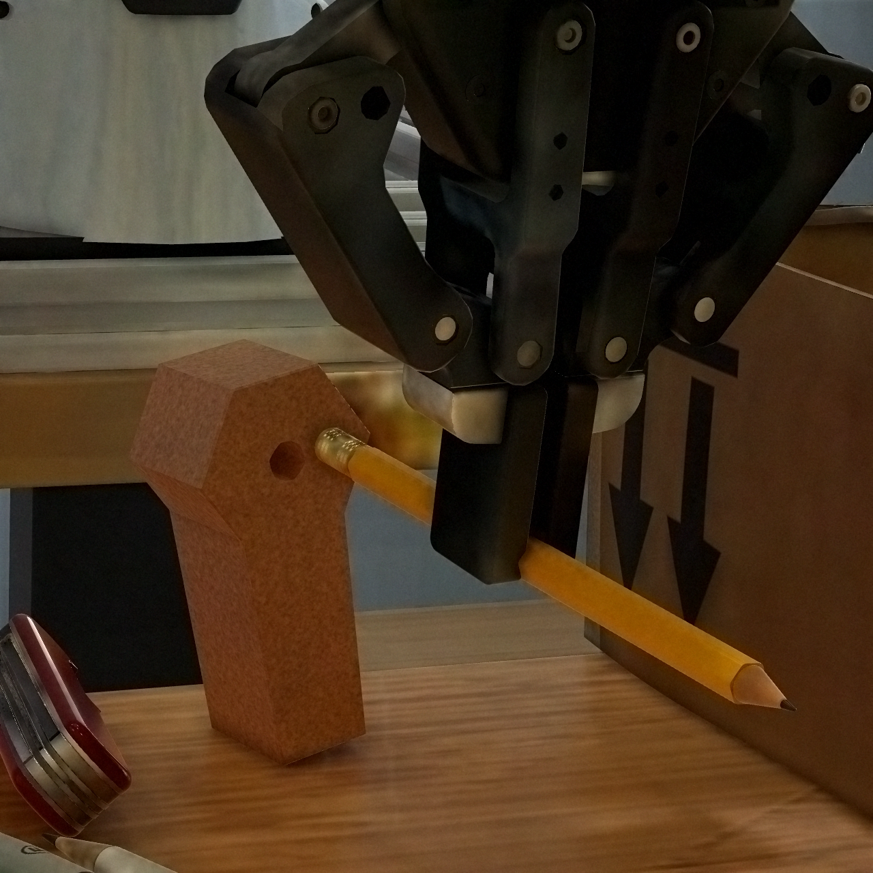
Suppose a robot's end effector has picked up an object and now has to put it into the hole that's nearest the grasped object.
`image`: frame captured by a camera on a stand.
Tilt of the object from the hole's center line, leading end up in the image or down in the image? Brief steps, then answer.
Leading end at [330, 444]
50 mm back along its center line: [466, 521]
If it were straight, that would be at [476, 497]
The difference has a component of 26.3 px down in the image
At about 5.38 px/mm, that's 26.3 / 5.38 = 4.9 mm
Its back end leans asin(4.9 / 50) = 6° that way, so its leading end points up in the image
So: Up
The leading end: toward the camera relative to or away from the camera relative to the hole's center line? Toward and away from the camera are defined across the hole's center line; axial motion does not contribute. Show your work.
Leading end at [330, 444], hole at [287, 460]
Gap along the axis ≈ 16.1 mm
Pushed straight in, it lands at [287, 428]
Its miss has a component of 11.4 px toward the camera
Scale that way ≈ 4.04 px/mm
Offset = 11.4 / 4.04 = 2.8 mm
So: Toward
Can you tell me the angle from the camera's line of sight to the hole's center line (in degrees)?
35°
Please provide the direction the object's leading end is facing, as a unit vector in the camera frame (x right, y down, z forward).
[-0.53, -0.29, 0.80]
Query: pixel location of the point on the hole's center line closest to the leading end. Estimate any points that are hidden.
[330, 477]
